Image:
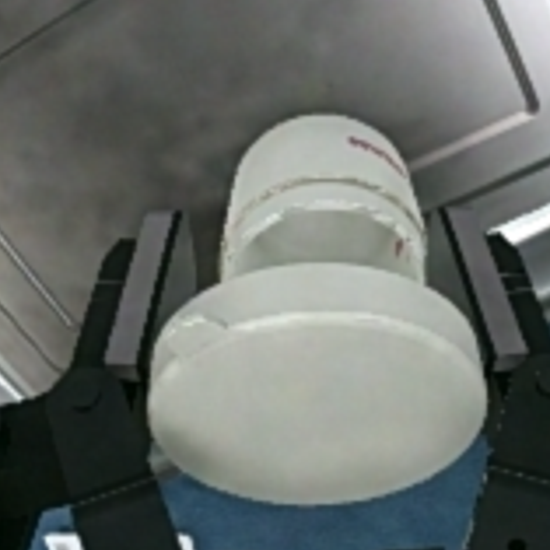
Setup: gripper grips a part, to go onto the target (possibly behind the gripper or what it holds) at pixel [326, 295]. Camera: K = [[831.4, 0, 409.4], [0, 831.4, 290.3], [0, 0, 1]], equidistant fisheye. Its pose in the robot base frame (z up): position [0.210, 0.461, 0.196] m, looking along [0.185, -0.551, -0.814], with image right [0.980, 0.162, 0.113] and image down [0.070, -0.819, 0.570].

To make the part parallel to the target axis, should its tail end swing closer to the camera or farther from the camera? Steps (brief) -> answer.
Leading end at (315, 375)
10 mm back along its center line: (318, 426)
If it were straight, that would be at (317, 417)
The difference has a component of 10.6 px farther from the camera
At about 4.67 px/mm, that's 10.6 / 4.67 = 2.3 mm
Its tail end leans asin(2.3 / 10) = 13° that way, so its leading end points closer to the camera
Answer: closer
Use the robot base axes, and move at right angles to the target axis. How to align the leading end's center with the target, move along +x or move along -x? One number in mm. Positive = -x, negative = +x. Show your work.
Move right ≈ 2.7 mm, along [0.99, 0.14, 0.00]
Move farther from the camera ≈ 14.2 mm, along [0.14, -0.99, 0.00]
x: 2.7 × 0.99 + 14.2 × 0.14 = 4.7 mm
Answer: -4.7
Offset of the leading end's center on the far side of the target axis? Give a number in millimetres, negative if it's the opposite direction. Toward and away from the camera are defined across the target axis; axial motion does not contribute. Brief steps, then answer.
Leading end at (315, 375), target at (326, 295)
Gap along the axis ≈ 42.7 mm
Pushed straight on, it lands at (311, 238)
Its miss has a component of 57.1 px closer to the camera
Scale that way ≈ 4.01 px/mm
Offset = 57.1 / 4.01 = 14.2 mm
Answer: -14.2
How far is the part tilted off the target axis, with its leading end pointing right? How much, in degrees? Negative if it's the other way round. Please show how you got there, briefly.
Leading end at (315, 375)
10 mm back along its center line: (318, 426)
If it were straight, that would be at (317, 417)
The difference has a component of 0.3 px right
At about 6.48 px/mm, that's 0.3 / 6.48 = 0.0 mm
Its tail end leans asin(0.0 / 10) = 0° that way
Answer: 0
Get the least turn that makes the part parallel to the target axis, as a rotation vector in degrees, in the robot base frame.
[-13, -2, 0]
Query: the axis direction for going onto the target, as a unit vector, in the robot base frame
[0.00, 0.00, -1.00]
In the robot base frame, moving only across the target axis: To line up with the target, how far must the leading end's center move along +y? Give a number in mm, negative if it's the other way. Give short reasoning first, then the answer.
Move right ≈ 2.7 mm, along [0.99, 0.14, 0.00]
Move farther from the camera ≈ 14.2 mm, along [0.14, -0.99, 0.00]
y: 2.7 × 0.14 + 14.2 × -0.99 = -13.7 mm
Answer: -13.7
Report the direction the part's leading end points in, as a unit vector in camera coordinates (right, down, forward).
[-0.11, -0.74, 0.66]
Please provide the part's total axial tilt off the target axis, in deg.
13°
